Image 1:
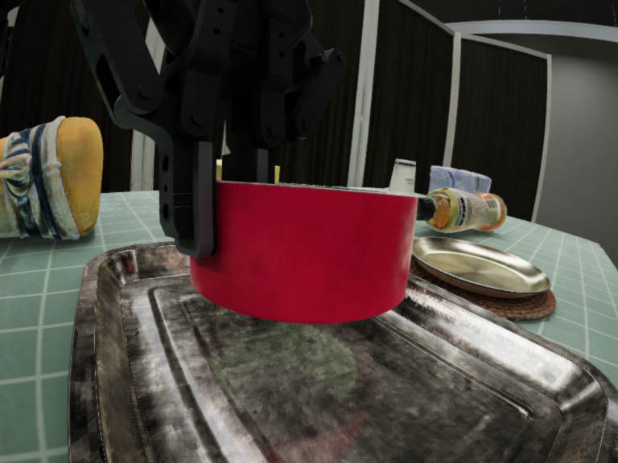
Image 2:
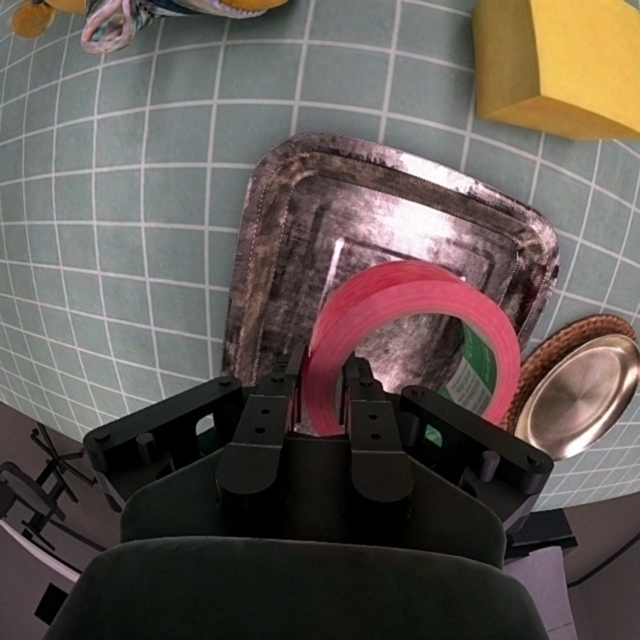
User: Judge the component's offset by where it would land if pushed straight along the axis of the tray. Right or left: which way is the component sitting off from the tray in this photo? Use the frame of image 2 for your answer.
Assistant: right
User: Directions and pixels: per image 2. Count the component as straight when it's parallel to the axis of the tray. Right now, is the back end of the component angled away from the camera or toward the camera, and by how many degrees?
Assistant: Toward the camera, 4 degrees
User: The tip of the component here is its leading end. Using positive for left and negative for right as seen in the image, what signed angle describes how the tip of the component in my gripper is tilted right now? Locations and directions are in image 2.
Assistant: 4°
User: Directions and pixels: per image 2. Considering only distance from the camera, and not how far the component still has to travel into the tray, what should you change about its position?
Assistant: Move it farther from the camera
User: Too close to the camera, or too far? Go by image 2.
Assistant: Too close.
